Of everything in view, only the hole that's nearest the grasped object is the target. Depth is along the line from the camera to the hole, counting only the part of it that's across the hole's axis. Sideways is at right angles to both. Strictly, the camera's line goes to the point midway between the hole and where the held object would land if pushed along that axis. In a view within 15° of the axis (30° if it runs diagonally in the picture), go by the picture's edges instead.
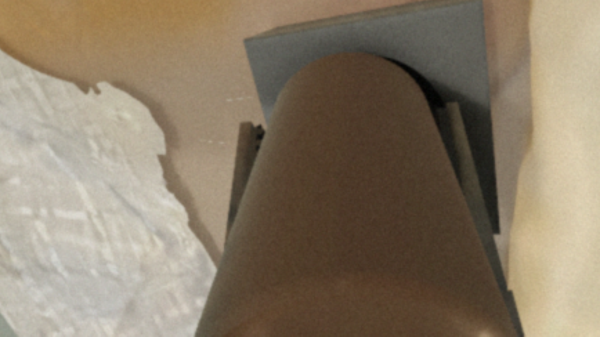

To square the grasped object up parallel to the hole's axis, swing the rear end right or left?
Left
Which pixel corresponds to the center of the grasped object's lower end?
[351, 129]
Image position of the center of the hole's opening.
[370, 132]
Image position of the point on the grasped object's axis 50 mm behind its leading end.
[352, 207]
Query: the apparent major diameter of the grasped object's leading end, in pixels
158 px
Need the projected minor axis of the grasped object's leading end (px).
145 px
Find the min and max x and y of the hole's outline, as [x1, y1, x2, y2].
[297, 55, 450, 200]
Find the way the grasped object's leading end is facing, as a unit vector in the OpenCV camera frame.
[0.00, -0.40, 0.92]
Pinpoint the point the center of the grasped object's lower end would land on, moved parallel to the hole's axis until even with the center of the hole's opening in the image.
[355, 123]
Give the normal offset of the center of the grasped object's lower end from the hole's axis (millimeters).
6 mm
